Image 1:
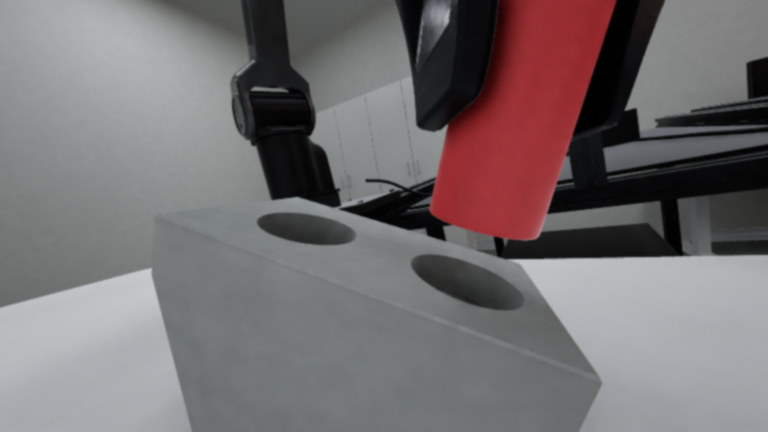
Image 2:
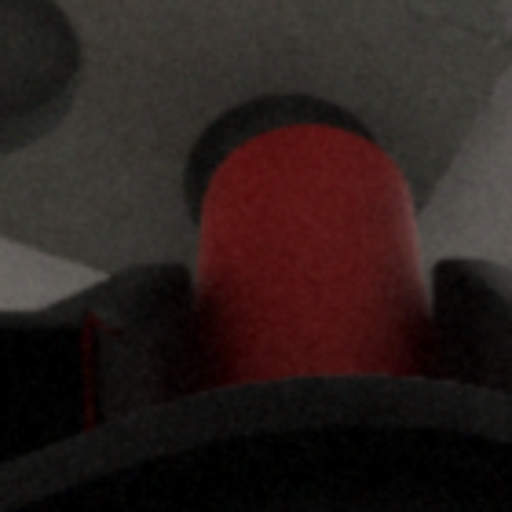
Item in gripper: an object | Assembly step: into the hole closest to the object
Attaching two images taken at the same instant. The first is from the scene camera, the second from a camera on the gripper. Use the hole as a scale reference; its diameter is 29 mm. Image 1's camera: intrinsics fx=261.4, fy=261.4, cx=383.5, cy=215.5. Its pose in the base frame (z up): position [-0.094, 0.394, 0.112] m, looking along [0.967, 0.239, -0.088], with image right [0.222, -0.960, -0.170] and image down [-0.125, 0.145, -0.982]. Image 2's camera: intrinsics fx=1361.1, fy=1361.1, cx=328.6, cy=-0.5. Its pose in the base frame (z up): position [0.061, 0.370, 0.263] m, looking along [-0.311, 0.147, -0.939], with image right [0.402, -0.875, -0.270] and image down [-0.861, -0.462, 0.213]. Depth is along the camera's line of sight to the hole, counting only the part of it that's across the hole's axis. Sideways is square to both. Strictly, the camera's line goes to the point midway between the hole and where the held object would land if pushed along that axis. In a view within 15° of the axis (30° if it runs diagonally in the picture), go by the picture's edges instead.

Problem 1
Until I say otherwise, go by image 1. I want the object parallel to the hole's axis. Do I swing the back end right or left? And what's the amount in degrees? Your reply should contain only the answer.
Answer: 2° right
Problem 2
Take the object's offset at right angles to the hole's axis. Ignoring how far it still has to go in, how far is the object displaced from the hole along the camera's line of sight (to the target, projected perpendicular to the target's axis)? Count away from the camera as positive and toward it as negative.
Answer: +5 mm
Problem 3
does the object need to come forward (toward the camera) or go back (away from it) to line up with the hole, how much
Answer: forward, 5 mm
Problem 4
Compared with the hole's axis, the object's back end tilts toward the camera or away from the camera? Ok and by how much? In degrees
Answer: 3° toward
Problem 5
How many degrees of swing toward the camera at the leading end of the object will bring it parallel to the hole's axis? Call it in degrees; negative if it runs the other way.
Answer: 3
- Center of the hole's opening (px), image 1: [464, 277]
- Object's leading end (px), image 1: [480, 222]
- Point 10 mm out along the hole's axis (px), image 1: [476, 241]
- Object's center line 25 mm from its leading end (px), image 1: [506, 125]
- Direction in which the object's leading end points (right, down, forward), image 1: [-0.17, 0.96, 0.24]
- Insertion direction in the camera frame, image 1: [-0.23, 0.95, 0.21]
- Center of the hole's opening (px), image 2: [284, 183]
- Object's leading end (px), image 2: [307, 213]
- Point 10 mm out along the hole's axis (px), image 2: [289, 221]
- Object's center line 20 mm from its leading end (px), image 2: [310, 307]
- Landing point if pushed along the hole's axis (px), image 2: [299, 157]
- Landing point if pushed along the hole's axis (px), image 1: [464, 271]
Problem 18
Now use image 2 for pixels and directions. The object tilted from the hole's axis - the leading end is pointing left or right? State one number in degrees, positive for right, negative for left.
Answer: 4
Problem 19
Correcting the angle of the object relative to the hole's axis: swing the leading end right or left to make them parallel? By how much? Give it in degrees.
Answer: 4° left
